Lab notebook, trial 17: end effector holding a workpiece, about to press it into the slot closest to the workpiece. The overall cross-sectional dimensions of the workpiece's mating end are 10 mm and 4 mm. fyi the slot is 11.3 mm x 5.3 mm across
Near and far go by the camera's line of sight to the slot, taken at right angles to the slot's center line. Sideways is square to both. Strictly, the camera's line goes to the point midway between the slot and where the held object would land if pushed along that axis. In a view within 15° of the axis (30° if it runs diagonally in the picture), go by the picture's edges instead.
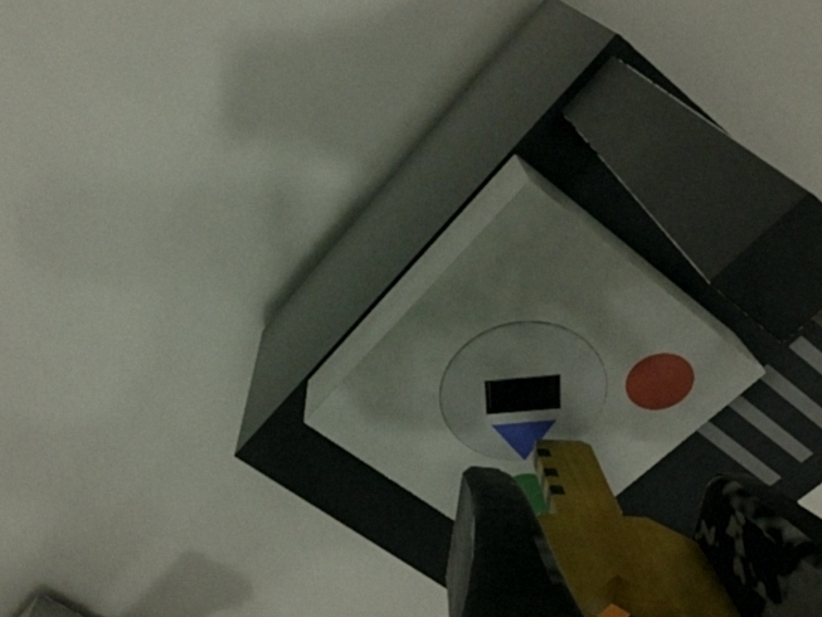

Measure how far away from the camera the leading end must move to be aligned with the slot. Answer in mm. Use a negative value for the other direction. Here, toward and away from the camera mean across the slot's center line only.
-9.7
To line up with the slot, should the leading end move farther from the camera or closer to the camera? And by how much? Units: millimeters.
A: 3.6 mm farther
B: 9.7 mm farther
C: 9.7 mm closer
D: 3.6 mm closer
C
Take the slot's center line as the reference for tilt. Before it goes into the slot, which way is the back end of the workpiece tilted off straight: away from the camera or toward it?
The back end is tilted 5° toward the camera.
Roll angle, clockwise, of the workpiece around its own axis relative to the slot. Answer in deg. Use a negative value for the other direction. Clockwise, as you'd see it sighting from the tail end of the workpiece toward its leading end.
8
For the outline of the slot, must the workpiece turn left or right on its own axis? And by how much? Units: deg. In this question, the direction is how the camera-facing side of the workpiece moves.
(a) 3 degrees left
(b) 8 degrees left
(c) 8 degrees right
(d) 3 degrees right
b
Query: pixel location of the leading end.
(558, 444)
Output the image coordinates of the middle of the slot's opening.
(522, 394)
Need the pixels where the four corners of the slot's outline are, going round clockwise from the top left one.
(488, 383), (556, 377), (557, 405), (489, 411)
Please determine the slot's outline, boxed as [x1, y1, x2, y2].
[488, 377, 557, 411]
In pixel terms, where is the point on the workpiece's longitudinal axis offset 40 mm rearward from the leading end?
(619, 601)
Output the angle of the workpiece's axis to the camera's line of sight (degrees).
33 degrees
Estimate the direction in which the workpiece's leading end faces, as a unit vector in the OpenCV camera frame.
[0.05, -0.36, 0.93]
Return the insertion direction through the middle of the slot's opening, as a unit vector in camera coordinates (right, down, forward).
[0.04, -0.45, 0.89]
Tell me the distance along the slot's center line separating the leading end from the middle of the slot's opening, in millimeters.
3.8 mm
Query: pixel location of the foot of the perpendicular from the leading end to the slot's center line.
(526, 406)
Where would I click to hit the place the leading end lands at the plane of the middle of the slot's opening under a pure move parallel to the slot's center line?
(553, 431)
